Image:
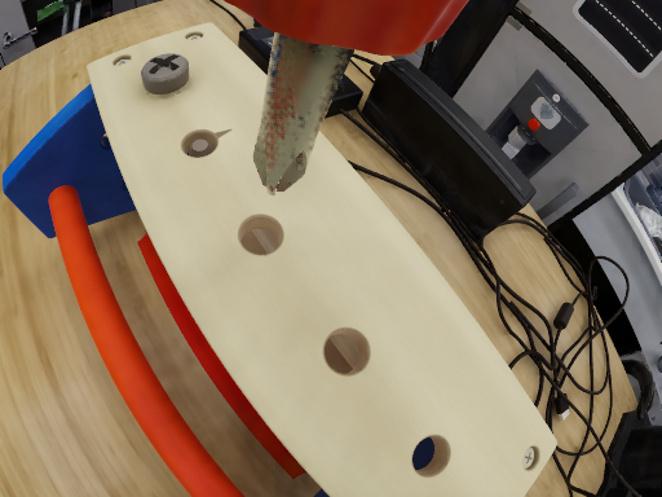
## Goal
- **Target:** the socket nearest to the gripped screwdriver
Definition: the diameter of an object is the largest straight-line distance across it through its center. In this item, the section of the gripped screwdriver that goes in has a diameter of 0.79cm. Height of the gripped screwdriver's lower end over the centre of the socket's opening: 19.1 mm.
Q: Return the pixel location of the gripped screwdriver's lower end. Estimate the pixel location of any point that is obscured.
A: (274, 186)
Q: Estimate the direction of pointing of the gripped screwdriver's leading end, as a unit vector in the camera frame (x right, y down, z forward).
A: [-0.27, 0.25, 0.93]
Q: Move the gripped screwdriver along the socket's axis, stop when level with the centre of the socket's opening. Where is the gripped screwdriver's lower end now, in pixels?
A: (268, 224)
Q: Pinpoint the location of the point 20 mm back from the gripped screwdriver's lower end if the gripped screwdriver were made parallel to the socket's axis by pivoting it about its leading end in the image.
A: (284, 126)
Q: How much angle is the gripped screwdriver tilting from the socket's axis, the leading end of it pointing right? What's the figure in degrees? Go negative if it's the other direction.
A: -2
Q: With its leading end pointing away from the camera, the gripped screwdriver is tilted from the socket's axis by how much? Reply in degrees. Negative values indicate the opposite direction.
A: +9
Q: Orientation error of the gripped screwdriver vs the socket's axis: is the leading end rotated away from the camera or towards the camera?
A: Away
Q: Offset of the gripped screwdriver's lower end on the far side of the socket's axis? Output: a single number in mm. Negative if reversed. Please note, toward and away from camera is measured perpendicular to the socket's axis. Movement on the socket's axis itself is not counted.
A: +3.2
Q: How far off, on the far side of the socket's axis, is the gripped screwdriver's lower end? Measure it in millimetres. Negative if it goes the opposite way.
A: +3.2
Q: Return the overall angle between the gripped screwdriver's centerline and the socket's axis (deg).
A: 9
